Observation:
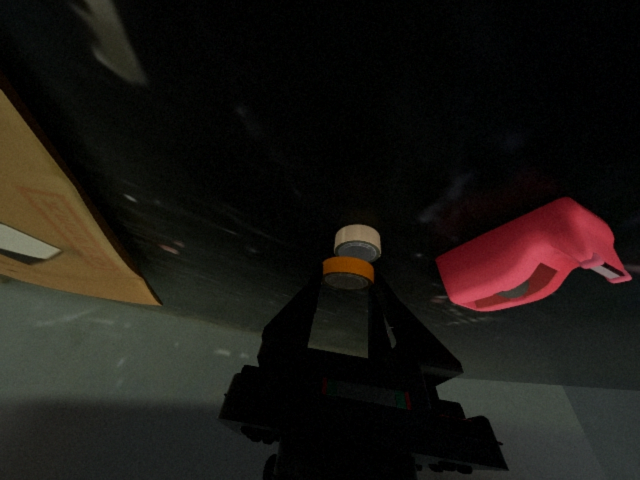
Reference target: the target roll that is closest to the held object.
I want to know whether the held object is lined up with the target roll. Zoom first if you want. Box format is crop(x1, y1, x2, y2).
crop(280, 190, 400, 310)
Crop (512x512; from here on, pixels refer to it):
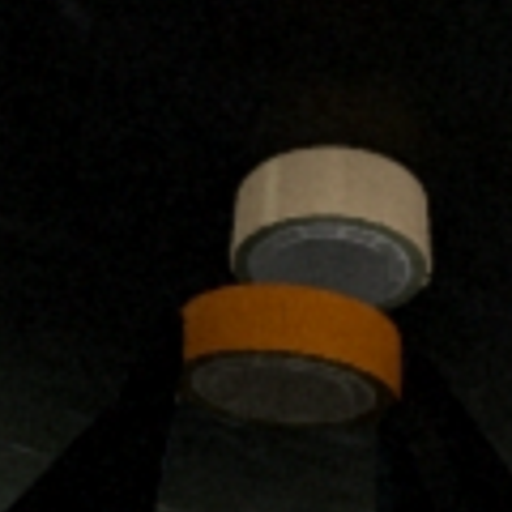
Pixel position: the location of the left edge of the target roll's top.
[229, 265]
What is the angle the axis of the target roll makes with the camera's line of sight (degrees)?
57.6 degrees
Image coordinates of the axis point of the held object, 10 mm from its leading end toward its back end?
[282, 381]
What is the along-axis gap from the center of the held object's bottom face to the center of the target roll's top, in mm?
20 mm
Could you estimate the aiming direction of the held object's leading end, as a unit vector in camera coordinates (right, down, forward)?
[0.14, -0.85, 0.51]
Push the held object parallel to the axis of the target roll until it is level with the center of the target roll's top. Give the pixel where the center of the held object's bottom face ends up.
[291, 249]
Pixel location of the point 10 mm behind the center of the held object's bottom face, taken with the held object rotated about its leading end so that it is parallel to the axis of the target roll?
[283, 379]
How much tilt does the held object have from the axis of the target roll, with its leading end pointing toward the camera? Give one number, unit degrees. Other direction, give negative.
4.6
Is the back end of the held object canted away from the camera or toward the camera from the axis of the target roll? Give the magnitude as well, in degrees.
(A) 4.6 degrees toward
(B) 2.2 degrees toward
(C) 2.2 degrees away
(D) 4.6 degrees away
D
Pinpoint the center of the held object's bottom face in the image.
[286, 332]
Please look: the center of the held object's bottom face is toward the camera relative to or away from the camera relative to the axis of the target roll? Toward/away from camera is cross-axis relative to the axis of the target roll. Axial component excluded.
Toward
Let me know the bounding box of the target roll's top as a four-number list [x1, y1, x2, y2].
[231, 213, 429, 318]
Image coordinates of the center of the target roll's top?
[328, 270]
